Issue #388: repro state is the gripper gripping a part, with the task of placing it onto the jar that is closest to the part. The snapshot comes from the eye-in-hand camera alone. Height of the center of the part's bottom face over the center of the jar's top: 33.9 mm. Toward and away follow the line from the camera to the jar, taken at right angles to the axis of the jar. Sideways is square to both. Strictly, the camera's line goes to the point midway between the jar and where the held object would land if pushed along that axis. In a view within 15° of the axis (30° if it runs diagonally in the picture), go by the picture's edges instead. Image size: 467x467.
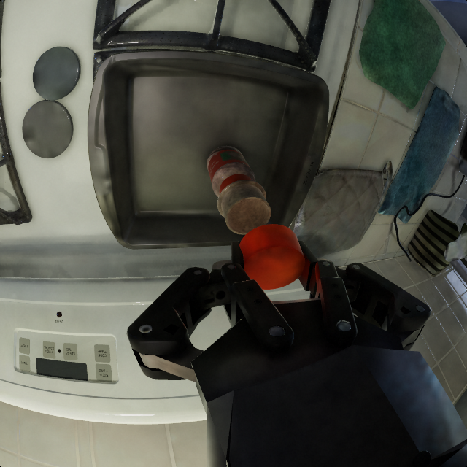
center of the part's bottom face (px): (268, 247)
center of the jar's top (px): (248, 217)
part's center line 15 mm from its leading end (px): (272, 262)
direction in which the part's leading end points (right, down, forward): [-0.05, -0.65, 0.76]
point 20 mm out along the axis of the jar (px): (255, 233)
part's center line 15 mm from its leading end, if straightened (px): (275, 262)
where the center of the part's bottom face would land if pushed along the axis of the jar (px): (255, 219)
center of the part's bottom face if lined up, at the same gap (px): (261, 245)
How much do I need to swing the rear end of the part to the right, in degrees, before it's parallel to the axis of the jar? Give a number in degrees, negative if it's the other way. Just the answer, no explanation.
8
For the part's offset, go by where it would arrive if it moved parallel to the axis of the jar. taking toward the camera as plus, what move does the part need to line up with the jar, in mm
+4.8 mm
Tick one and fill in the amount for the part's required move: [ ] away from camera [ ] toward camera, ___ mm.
Toward camera, 4.8 mm
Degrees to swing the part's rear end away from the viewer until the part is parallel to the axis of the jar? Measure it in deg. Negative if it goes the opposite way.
5
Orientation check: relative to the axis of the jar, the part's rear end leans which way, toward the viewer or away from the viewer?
toward
